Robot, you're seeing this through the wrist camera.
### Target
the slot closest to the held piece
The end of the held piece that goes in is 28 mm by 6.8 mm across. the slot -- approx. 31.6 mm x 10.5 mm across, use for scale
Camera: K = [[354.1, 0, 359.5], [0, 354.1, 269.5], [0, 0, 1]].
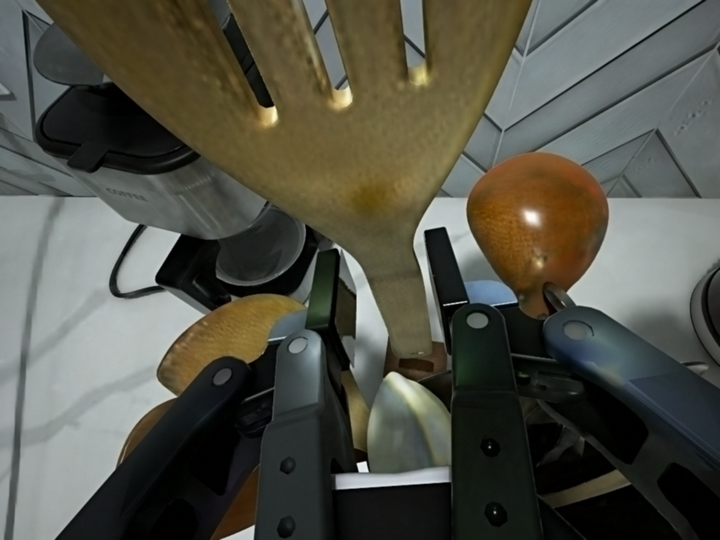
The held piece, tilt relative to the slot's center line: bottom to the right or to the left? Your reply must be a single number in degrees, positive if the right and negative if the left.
5

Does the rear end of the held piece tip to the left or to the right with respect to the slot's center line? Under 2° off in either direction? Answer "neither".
left

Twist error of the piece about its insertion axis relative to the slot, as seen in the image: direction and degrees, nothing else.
counterclockwise 14°

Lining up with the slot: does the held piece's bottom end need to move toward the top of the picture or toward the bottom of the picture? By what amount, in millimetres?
up, 5.3 mm

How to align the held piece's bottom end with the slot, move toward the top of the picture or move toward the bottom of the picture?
up

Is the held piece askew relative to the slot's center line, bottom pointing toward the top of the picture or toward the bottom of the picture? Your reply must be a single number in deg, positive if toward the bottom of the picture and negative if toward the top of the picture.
-5

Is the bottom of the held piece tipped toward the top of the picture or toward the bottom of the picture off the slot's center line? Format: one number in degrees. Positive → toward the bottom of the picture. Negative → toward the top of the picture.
-5

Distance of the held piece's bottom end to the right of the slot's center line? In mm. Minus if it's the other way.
-2.6
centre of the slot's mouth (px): (416, 364)
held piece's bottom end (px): (414, 354)
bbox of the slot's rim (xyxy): [398, 357, 433, 372]
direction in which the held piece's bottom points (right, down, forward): [0.20, 0.40, 0.90]

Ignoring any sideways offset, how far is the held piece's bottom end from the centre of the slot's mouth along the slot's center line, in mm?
Can't tell exactly from nearly end-on: roughly 35 to 70 mm. A side view would settle it.
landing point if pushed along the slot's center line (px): (413, 370)
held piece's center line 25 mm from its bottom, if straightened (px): (415, 344)
